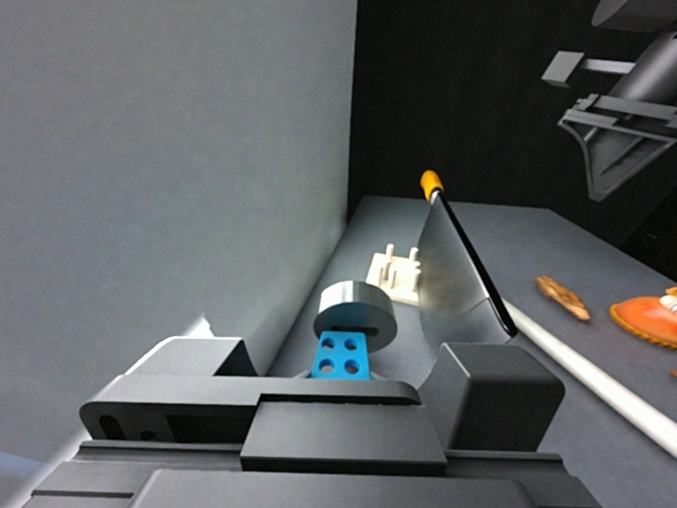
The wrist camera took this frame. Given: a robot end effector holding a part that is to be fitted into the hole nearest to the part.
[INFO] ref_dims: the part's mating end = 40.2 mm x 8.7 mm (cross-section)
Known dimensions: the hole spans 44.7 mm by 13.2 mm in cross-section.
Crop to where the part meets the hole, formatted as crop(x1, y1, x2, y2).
crop(270, 300, 400, 430)
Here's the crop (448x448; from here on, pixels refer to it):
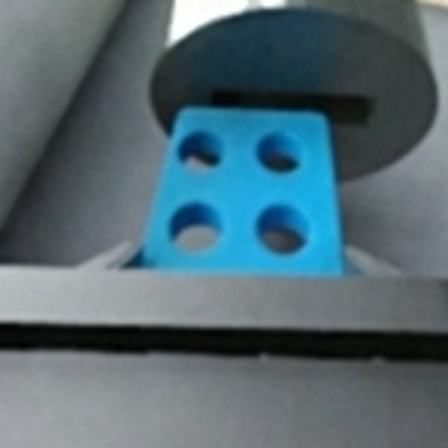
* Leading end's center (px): (251, 120)
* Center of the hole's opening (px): (291, 108)
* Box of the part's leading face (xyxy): [181, 106, 322, 134]
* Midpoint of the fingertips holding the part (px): (236, 262)
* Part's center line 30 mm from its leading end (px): (246, 226)
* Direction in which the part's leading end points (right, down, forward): [0.06, -0.42, 0.90]
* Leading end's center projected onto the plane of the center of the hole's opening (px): (252, 105)
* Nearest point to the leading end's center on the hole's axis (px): (291, 122)
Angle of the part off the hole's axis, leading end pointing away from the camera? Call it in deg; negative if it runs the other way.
8
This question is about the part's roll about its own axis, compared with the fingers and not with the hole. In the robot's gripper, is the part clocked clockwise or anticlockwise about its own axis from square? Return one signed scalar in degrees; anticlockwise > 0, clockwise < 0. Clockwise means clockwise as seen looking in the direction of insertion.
2
